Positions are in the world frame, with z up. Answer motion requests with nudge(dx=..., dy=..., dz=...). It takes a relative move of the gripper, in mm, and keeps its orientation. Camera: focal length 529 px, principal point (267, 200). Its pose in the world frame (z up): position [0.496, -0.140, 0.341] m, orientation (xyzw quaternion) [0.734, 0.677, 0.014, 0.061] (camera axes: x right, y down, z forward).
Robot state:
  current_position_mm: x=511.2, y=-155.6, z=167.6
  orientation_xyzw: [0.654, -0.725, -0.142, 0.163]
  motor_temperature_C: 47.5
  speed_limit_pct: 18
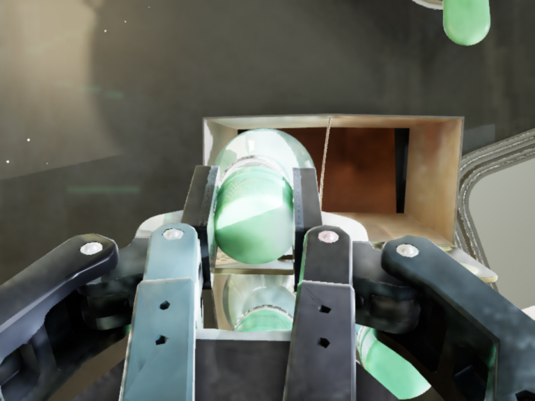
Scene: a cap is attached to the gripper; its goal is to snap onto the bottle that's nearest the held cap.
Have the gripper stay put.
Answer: nudge(dx=0.0, dy=0.0, dz=0.0)
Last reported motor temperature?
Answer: 47.5 C
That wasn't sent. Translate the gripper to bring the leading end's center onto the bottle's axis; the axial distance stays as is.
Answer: nudge(dx=-0.9, dy=-2.7, dz=0.0)
